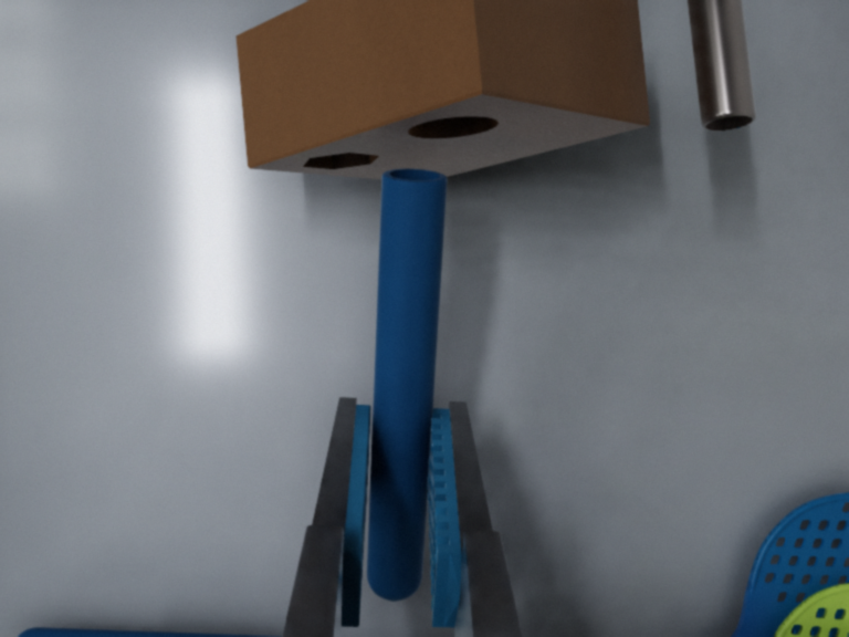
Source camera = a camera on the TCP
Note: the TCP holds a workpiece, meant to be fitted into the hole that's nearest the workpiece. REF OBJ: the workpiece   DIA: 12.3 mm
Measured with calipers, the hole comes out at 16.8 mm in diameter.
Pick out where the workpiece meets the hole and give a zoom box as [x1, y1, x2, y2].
[140, 0, 550, 410]
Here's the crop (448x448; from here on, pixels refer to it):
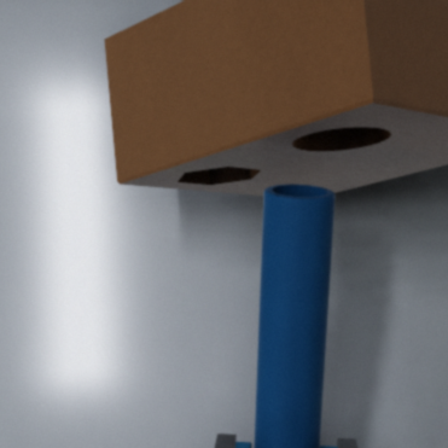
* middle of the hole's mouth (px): (341, 139)
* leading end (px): (299, 190)
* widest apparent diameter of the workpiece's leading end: 72 px
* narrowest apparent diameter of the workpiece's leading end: 15 px
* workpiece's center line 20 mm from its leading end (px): (294, 301)
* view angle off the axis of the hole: 78 deg
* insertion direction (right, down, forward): [-0.09, -1.00, 0.03]
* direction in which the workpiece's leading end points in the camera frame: [0.05, -0.94, -0.35]
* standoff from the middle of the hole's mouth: 7.6 mm
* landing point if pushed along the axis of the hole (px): (295, 147)
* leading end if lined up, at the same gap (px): (345, 184)
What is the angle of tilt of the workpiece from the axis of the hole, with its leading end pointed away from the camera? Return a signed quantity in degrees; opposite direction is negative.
-22
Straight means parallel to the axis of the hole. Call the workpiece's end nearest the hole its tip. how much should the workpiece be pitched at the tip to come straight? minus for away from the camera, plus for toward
-22°
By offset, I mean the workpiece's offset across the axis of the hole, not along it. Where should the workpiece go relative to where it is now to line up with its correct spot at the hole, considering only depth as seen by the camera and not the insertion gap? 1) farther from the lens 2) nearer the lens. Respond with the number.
2
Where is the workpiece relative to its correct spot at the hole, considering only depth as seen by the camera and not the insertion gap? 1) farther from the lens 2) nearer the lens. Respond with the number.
1
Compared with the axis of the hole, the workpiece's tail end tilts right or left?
left
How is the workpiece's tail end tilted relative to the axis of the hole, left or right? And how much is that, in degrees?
9 deg left
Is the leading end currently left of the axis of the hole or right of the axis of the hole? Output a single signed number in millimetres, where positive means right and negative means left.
-8.0
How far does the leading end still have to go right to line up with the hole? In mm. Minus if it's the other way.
8.0
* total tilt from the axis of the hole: 23 deg
